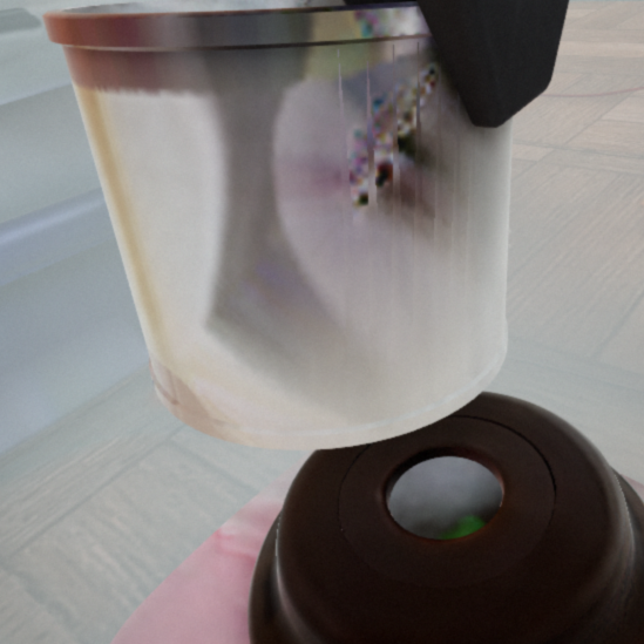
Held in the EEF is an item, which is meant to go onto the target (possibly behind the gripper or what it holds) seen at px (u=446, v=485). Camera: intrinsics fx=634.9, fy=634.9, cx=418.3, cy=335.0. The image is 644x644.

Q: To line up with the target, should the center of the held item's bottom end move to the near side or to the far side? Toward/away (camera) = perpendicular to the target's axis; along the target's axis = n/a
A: near side
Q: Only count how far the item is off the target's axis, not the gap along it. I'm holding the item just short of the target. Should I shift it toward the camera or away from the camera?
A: I should shift it toward the camera.
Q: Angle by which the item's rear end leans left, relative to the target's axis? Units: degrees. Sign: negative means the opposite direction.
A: -5
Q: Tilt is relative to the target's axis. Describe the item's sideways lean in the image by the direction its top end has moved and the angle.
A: Right, 5°
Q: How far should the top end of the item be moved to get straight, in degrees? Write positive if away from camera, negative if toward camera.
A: -5°
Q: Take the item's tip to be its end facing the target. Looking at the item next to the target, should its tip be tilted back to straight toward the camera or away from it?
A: Its tip should be tilted back away from the camera.
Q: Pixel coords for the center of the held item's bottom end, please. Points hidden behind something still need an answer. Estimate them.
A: [334, 337]
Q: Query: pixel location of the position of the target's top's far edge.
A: [426, 403]
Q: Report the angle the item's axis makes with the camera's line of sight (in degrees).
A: 60°
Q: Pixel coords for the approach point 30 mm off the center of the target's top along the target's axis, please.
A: [431, 359]
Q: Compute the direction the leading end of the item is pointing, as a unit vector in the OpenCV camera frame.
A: [0.03, 0.87, 0.50]
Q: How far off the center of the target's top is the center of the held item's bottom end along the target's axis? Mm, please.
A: 26.0 mm
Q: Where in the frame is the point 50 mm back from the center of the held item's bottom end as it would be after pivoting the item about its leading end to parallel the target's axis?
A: [266, 44]
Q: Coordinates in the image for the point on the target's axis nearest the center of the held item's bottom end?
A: [433, 378]
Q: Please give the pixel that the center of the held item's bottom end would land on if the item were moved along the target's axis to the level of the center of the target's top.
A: [357, 438]
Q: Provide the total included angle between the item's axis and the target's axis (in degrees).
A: 7°
